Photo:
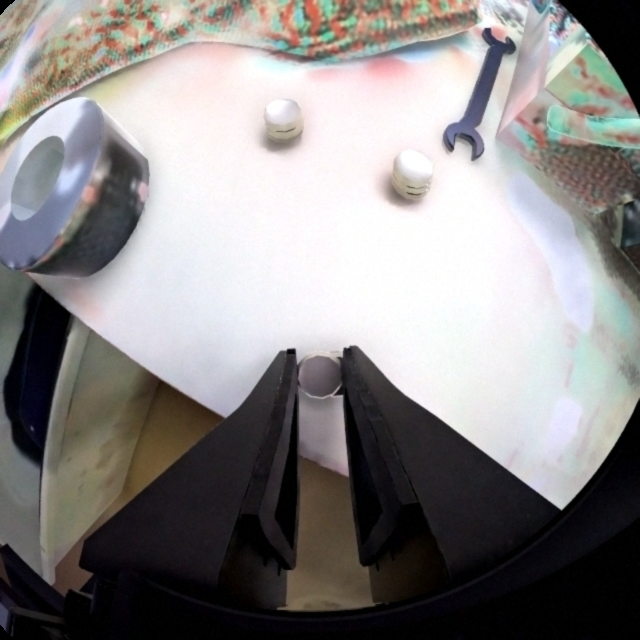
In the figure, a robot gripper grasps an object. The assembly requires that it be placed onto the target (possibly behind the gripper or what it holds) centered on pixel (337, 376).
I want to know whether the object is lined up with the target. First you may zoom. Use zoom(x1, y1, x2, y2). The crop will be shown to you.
zoom(250, 320, 370, 440)
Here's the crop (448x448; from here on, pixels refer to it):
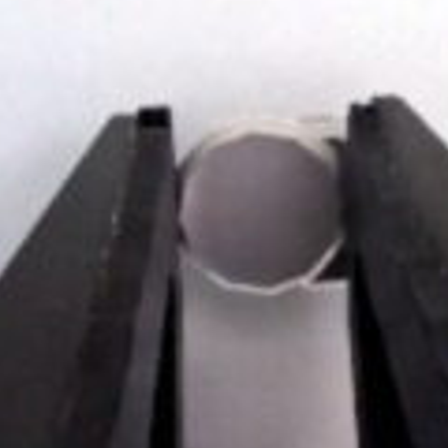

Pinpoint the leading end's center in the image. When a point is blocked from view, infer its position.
[260, 199]

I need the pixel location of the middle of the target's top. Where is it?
[325, 210]

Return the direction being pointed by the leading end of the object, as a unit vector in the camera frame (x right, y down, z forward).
[-0.02, -0.07, 1.00]

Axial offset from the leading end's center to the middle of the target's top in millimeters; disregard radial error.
Hard to tell when looking along the axis: roughly 0 to 12 mm. A side view would settle it.

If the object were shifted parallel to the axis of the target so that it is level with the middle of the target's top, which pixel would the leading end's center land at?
[260, 193]

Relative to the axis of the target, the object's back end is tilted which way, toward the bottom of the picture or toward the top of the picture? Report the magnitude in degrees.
3 deg down

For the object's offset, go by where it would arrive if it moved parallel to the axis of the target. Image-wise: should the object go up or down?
Down

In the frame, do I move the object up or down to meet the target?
down

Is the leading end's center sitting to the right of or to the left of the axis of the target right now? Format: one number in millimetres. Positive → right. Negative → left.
-6.2

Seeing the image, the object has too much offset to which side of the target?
The left

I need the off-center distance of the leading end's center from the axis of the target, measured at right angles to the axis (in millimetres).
6.4
